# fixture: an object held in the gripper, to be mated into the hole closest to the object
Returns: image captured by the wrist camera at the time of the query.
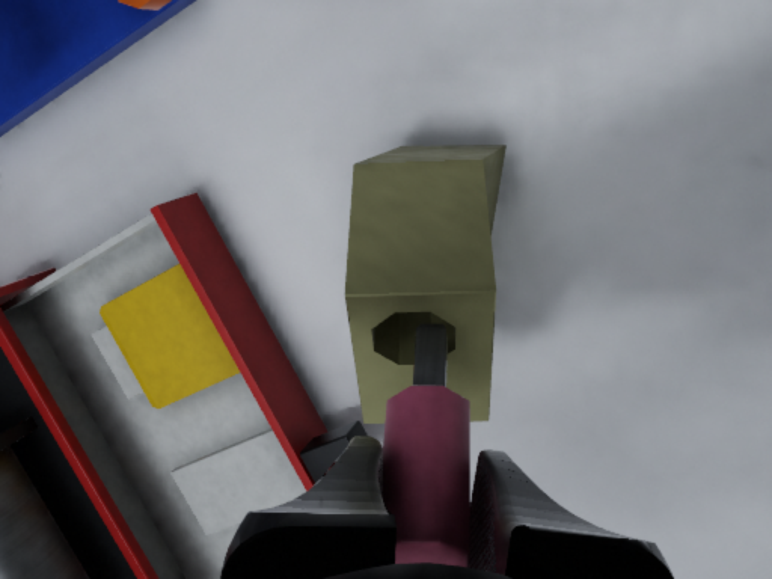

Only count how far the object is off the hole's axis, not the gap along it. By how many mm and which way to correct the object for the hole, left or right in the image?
5 mm left
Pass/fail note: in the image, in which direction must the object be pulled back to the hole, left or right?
Left
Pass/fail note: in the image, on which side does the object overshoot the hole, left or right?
Right
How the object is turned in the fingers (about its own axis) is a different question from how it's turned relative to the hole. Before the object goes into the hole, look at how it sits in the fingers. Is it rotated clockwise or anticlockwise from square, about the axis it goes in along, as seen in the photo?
It's rotated anticlockwise from square.
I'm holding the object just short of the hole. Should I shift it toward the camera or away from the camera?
I should shift it away from the camera.
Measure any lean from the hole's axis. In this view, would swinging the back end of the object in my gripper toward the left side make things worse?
Yes
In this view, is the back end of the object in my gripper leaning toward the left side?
Yes
